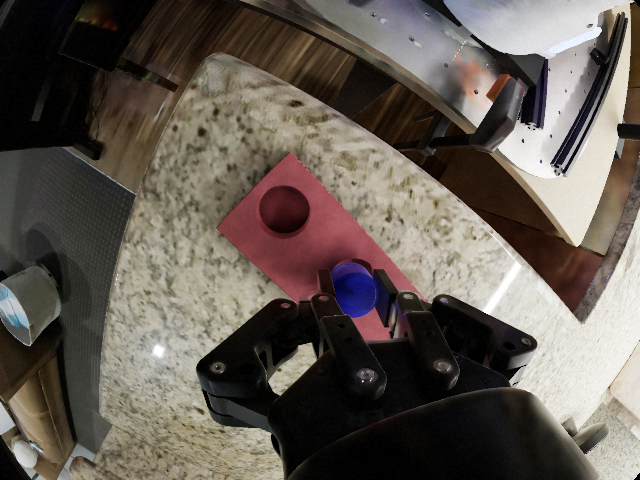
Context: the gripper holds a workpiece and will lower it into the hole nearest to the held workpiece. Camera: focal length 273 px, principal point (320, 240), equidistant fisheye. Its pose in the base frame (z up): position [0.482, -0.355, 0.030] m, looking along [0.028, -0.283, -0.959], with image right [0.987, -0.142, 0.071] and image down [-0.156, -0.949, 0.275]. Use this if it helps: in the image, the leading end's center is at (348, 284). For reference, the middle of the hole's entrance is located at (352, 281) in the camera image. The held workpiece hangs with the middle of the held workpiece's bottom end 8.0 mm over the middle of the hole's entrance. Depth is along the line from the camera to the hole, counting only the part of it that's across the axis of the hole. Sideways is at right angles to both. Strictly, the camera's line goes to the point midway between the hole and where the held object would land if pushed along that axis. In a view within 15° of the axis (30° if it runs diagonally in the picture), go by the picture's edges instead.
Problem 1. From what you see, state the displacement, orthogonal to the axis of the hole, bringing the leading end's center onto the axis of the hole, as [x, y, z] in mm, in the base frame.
[3.9, -2.5, 0.0]

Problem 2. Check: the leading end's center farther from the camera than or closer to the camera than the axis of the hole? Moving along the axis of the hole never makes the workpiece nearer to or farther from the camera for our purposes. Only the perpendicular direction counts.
closer

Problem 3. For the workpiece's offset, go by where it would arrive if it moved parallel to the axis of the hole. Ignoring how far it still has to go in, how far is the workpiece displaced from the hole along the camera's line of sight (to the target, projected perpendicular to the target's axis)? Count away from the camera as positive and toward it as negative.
-3.4 mm

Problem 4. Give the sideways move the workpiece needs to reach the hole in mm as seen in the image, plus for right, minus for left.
+3.1 mm

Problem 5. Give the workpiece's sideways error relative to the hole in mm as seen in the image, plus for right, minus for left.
-3.1 mm

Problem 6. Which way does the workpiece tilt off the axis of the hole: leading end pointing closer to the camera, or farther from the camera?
farther

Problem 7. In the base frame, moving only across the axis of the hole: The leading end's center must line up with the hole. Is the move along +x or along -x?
+x

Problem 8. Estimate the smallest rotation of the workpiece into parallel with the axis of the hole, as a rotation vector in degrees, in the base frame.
[5, 0, 0]

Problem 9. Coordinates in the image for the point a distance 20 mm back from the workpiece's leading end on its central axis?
(354, 295)

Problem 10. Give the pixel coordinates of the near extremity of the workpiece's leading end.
(340, 264)

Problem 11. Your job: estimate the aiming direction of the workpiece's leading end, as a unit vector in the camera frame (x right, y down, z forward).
[-0.06, -0.18, 0.98]

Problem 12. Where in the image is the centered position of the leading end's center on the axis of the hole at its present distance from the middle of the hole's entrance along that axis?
(354, 286)

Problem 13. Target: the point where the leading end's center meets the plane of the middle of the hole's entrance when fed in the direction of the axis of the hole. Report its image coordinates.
(346, 279)

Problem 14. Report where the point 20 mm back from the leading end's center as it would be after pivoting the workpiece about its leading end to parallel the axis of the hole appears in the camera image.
(354, 298)
